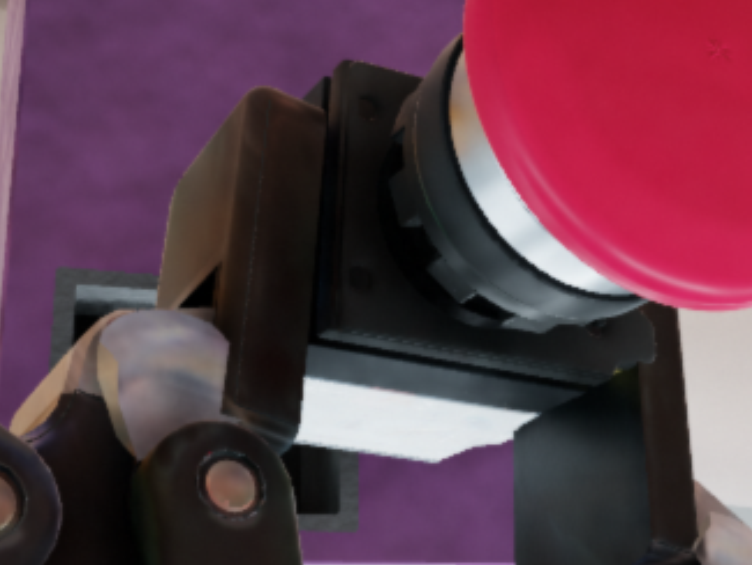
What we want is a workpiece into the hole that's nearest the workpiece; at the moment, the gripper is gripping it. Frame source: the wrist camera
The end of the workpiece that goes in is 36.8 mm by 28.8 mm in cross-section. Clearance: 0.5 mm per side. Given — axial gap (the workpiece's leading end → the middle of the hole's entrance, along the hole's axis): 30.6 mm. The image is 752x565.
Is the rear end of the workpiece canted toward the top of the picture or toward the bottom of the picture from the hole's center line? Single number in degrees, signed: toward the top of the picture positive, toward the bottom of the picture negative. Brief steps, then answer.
Leading end at [316, 330]
50 mm back along its center line: [527, 184]
If it were straight, that would be at [493, 211]
The difference has a component of 33.2 px toward the top of the picture
At about 10.08 px/mm, that's 33.2 / 10.08 = 3.3 mm
Its rear end leans asin(3.3 / 50) = 4° that way, so its leading end points toward the bottom of the picture
=> 4
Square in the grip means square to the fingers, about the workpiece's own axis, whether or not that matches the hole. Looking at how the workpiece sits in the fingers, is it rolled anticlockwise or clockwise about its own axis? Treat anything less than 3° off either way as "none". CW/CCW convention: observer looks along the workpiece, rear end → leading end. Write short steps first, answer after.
Across its leading end, its midline runs from [309, 448] to [323, 221]
Square in the fingers, that would run from [294, 444] to [337, 225]
So it's rolled about 8° anticlockwise
=> anticlockwise
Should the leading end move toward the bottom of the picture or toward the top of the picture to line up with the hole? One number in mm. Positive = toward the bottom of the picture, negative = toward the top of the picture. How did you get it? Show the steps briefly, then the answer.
Leading end at [316, 330], hole at [209, 400]
Gap along the axis ≈ 30.6 mm
Pushed straight in, it lands at [244, 379]
Its miss has a component of 24.5 px toward the top of the picture
Scale that way ≈ 7.23 px/mm
Offset = 24.5 / 7.23 = 3.4 mm
=> 3.4
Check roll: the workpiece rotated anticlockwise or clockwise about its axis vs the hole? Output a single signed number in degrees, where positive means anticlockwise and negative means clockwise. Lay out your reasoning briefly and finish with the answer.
Across its leading end, its midline runs from [309, 448] to [323, 221]
Matched to the hole, that would run from [318, 448] to [314, 219]
So it's rolled about 5° clockwise
=> -5
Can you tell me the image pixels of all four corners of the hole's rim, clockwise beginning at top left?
[76, 284], [339, 304], [339, 515], [61, 509]
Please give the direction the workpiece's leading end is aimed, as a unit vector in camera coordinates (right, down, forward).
[-0.48, 0.38, 0.79]
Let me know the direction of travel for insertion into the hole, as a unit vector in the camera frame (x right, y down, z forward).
[-0.41, 0.34, 0.85]
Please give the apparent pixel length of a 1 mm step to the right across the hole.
7.2
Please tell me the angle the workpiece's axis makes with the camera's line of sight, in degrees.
29
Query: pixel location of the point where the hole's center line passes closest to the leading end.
[277, 354]
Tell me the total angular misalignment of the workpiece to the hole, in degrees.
6
